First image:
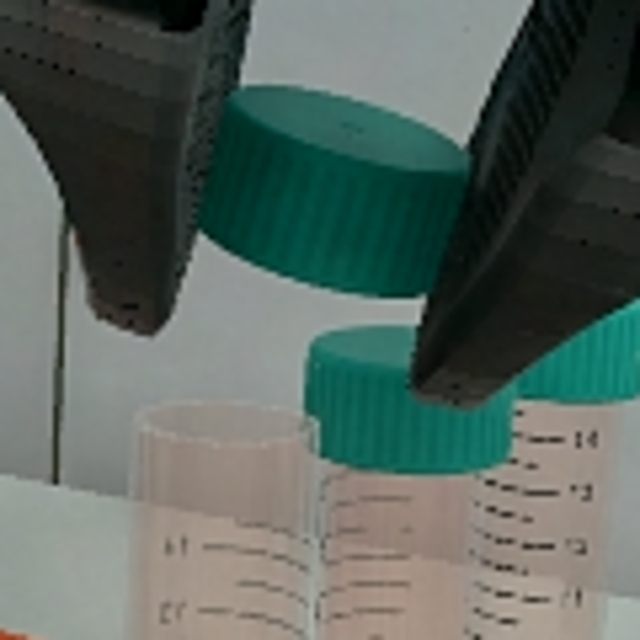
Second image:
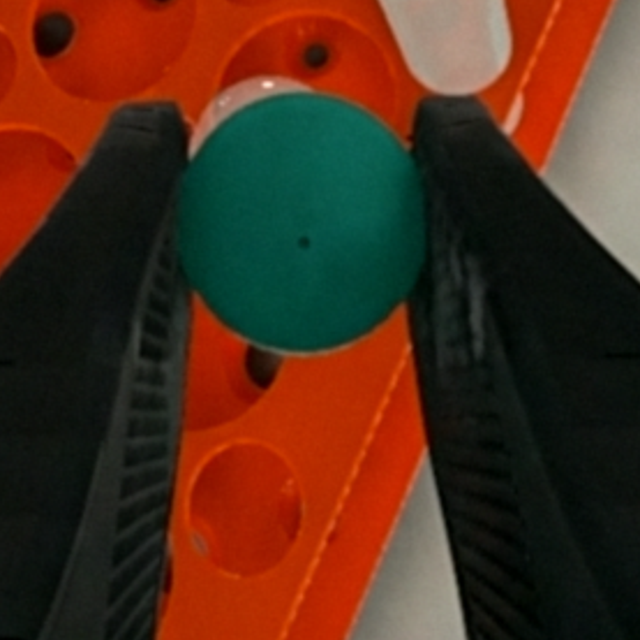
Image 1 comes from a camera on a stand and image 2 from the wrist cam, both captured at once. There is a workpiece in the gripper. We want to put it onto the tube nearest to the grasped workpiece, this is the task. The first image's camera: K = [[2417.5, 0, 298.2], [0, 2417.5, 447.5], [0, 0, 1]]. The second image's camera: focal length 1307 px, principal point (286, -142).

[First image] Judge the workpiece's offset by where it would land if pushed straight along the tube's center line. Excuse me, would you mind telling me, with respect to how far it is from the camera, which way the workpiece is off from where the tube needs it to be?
Too near the camera

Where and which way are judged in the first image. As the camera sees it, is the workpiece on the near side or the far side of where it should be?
the near side

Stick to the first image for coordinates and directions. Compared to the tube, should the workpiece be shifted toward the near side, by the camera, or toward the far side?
Toward the far side, 12 mm.

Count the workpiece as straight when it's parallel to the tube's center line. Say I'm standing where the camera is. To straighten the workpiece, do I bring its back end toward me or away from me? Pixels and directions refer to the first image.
Away

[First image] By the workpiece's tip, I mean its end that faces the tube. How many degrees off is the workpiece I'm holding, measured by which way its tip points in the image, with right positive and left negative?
-12°

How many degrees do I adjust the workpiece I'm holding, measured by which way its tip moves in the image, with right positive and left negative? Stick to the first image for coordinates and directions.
12°

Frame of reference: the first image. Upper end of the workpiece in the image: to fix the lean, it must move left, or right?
left

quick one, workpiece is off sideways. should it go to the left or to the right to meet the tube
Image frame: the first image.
to the left

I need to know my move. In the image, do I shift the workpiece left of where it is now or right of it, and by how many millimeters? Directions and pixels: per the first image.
Left of it, 7 mm

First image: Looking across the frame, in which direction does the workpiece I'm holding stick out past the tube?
To the right.
